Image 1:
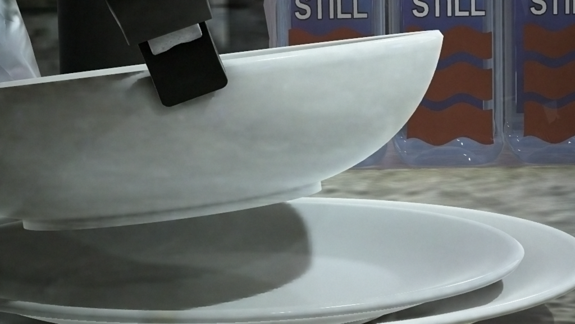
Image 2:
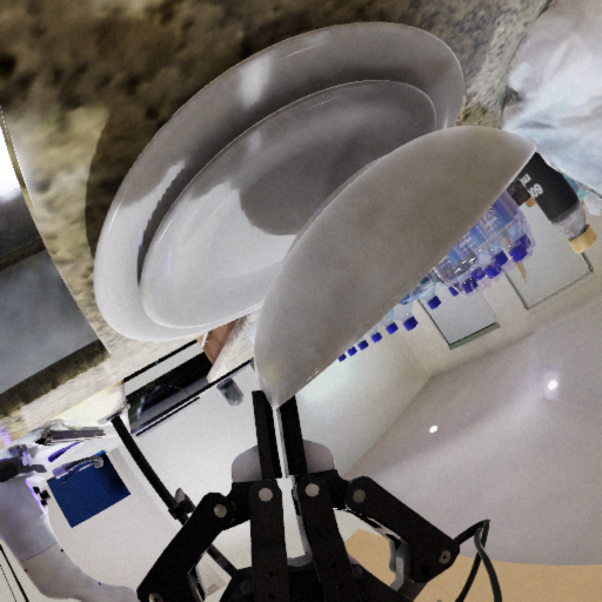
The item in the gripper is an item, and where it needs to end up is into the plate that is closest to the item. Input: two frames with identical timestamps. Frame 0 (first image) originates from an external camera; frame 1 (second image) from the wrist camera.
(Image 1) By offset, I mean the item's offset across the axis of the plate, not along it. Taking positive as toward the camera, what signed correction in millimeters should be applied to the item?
+15.3 mm

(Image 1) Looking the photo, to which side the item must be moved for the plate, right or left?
Right

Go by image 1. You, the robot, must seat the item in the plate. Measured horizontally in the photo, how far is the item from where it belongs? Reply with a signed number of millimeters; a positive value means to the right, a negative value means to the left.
-16.5 mm

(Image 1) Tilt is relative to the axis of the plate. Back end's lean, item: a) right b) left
b

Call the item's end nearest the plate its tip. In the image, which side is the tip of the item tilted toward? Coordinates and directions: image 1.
Right

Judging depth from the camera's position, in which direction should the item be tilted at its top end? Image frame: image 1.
Toward the camera's position

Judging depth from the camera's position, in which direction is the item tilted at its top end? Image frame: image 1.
Away from the camera's position

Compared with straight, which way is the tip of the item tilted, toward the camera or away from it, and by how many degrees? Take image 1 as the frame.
Toward the camera, 5°
